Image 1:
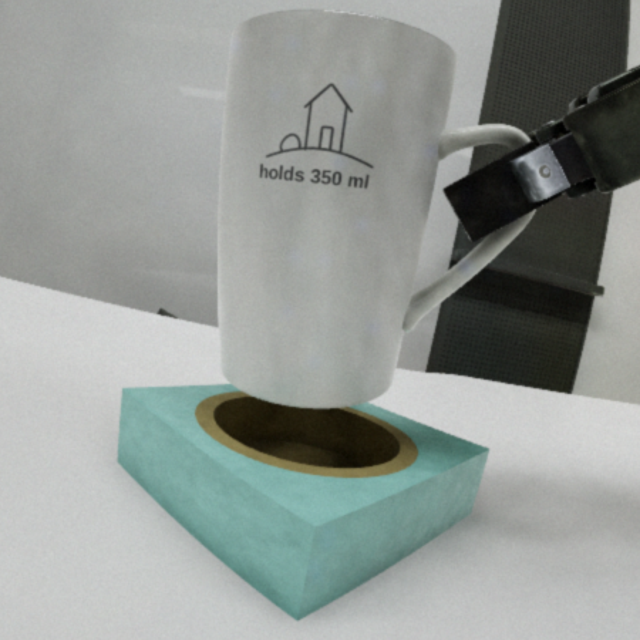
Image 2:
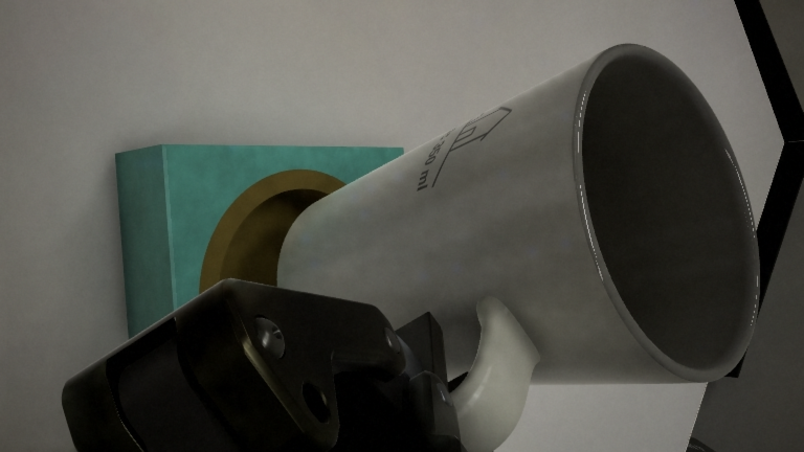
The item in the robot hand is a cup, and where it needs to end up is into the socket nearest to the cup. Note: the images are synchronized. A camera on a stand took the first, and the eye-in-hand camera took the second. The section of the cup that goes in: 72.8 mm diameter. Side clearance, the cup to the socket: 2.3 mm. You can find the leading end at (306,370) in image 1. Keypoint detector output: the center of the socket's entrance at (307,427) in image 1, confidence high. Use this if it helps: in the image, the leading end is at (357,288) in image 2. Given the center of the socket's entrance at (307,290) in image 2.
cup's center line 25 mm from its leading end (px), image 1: (312,311)
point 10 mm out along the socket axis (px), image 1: (311,404)
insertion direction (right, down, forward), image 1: [-0.21, 0.98, 0.06]
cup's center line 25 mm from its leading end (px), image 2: (402,276)
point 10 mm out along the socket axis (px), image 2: (323,291)
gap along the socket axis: 22.9 mm
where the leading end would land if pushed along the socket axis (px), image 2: (317,285)
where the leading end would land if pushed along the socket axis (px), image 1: (297,422)
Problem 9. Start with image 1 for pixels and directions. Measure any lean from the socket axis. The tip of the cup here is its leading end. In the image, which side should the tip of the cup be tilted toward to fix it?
Left
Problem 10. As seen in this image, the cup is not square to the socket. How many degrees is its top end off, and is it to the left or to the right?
6 degrees, to the left
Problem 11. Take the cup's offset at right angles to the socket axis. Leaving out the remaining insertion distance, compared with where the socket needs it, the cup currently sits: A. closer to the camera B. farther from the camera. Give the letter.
B
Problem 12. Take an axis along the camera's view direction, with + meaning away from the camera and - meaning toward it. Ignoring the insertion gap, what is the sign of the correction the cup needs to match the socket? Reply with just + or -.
-
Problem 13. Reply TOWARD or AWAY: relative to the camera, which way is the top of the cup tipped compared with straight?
TOWARD
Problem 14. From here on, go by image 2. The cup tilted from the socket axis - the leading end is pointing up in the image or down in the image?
down
